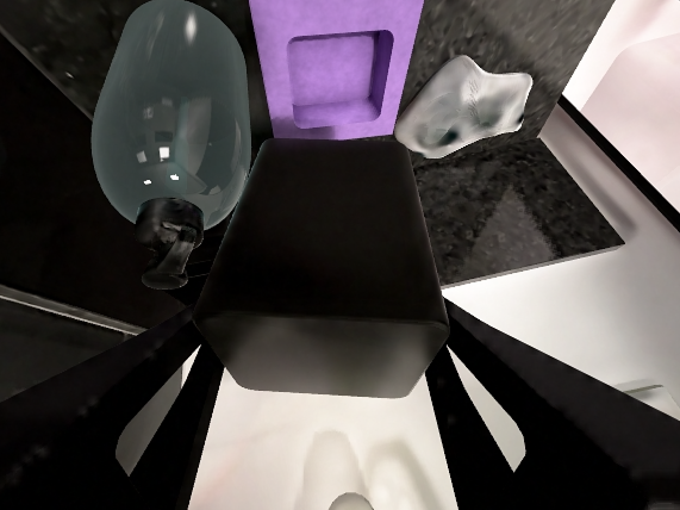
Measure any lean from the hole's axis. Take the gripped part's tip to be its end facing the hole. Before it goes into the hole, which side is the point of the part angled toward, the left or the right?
It's angled toward the right.
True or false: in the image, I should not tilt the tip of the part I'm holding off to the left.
False
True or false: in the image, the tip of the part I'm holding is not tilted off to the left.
True
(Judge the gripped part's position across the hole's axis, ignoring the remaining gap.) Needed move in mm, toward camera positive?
-5.9 mm
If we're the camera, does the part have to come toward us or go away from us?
away from us
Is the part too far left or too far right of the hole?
left
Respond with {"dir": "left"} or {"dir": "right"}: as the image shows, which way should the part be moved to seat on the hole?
{"dir": "right"}
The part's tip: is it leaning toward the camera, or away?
away
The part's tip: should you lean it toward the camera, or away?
toward
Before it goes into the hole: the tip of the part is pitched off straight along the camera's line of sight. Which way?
Away from the lens
